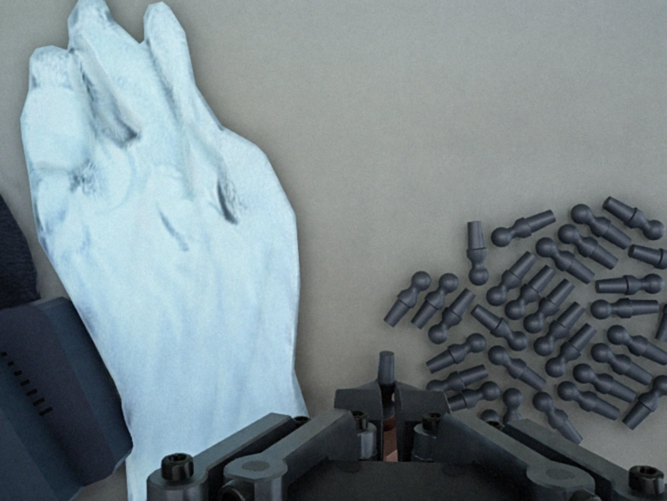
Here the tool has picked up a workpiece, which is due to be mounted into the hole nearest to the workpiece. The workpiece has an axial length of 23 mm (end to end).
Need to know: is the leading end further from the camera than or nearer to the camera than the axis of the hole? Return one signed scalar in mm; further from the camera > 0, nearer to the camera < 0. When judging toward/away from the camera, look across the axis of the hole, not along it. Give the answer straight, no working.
1.9
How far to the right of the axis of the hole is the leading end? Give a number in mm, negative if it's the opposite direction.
0.4
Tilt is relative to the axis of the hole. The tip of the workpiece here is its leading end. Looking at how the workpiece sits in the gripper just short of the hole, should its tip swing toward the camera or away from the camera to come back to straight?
Its tip should swing 14° away from the camera.
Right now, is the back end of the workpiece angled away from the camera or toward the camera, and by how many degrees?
Away from the camera, 14 degrees
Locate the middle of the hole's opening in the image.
(383, 423)
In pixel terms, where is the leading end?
(385, 418)
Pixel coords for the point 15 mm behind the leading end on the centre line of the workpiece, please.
(386, 376)
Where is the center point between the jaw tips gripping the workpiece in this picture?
(385, 388)
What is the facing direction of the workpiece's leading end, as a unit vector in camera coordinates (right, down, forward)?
[-0.01, 0.97, 0.23]
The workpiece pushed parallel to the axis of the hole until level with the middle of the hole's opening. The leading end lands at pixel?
(384, 419)
